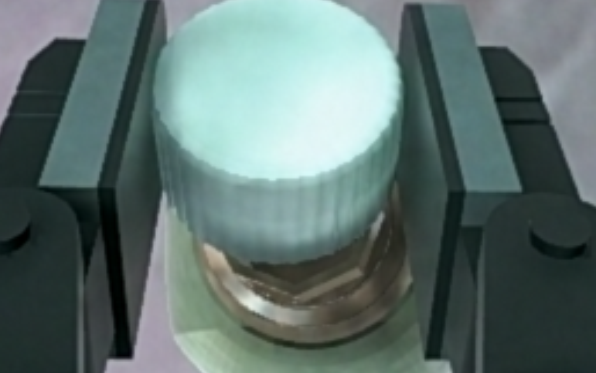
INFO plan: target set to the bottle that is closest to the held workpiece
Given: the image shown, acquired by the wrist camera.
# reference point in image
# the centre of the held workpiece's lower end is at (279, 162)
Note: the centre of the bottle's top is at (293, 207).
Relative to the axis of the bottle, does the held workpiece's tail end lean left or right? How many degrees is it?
right, 6 degrees
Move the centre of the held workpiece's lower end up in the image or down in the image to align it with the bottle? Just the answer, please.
down
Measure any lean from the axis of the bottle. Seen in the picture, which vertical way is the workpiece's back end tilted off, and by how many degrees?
Up, 25°
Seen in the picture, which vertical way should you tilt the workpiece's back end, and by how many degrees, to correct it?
Down, 25°
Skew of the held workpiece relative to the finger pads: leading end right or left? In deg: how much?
right, 1 degree
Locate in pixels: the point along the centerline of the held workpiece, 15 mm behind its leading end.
(277, 83)
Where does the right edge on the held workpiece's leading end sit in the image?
(396, 168)
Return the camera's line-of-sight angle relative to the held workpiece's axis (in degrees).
36 degrees
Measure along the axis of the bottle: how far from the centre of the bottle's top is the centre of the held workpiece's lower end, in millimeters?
Can't tell exactly when looking along the axis: roughly 11 to 26 mm. A look from the side would settle it.
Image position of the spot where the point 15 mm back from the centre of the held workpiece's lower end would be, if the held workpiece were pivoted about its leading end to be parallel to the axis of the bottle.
(261, 137)
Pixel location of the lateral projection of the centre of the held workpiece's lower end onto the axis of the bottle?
(279, 190)
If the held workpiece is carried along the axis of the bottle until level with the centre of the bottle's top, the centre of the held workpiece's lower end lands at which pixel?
(292, 182)
